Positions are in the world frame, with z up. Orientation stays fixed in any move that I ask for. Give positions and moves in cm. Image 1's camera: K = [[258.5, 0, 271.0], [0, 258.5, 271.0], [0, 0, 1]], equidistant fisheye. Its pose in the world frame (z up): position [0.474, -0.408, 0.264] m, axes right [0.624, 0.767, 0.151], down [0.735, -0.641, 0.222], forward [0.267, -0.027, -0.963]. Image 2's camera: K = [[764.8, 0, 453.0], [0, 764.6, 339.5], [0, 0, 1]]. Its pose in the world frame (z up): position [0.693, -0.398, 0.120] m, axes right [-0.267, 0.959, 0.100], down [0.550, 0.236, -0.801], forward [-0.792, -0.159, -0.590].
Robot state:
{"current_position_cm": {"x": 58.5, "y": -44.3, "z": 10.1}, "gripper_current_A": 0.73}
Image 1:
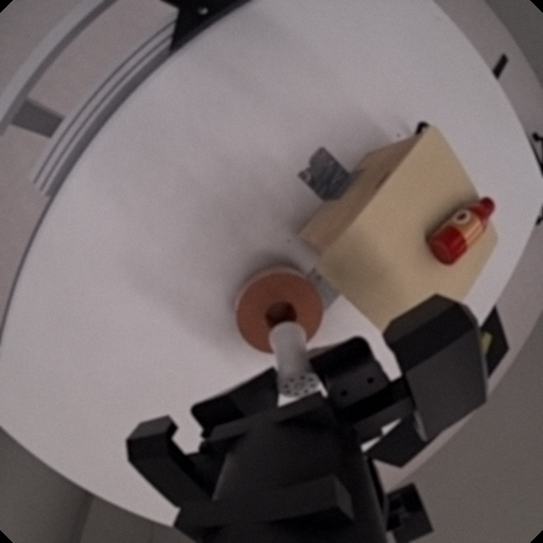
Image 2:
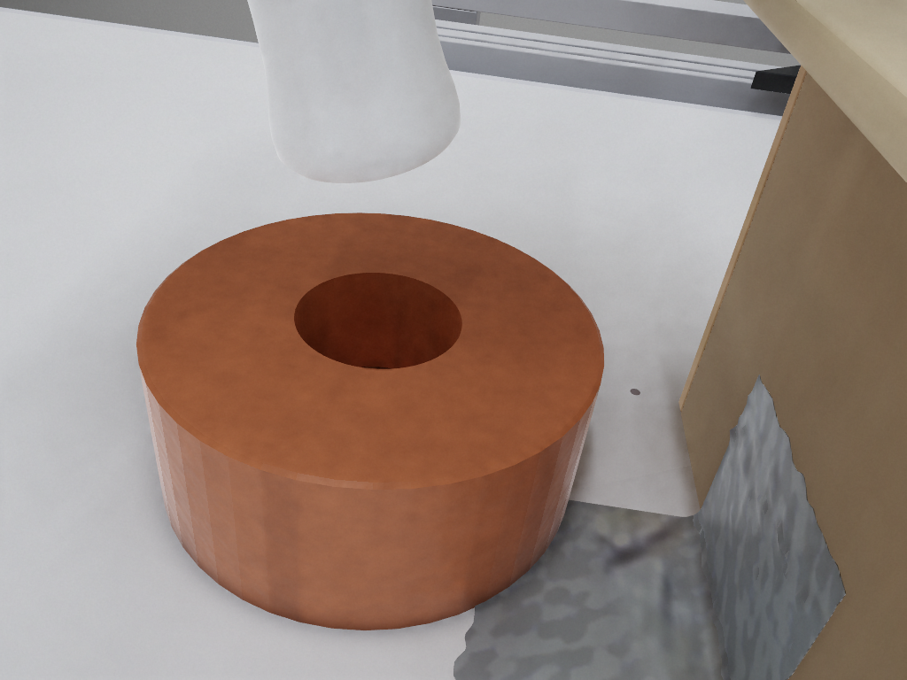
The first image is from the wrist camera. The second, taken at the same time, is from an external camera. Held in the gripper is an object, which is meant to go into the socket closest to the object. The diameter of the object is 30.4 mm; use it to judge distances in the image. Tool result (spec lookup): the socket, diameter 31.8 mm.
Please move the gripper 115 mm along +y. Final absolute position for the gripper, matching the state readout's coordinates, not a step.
{"x": 58.5, "y": -32.8, "z": 10.1}
